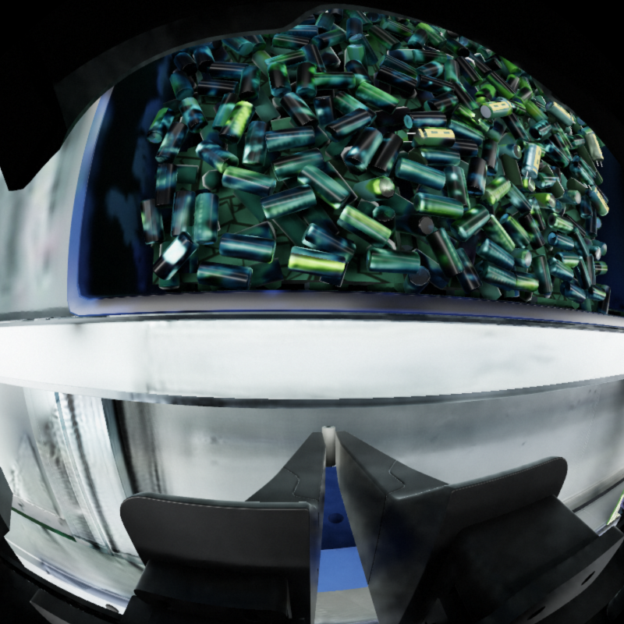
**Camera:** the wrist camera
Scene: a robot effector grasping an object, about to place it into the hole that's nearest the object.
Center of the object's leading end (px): [329, 464]
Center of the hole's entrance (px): [335, 518]
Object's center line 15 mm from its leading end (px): [328, 426]
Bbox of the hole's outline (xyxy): [327, 513, 343, 523]
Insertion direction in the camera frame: [0.04, 0.99, 0.14]
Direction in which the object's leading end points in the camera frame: [0.03, 0.99, -0.13]
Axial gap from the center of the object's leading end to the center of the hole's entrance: 28.8 mm
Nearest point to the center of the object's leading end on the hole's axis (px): [336, 464]
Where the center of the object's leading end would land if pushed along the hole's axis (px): [329, 518]

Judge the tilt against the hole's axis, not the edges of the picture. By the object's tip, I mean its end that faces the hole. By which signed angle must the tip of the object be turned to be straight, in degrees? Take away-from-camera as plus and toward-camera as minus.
+15°

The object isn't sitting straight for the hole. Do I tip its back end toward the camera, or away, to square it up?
Toward
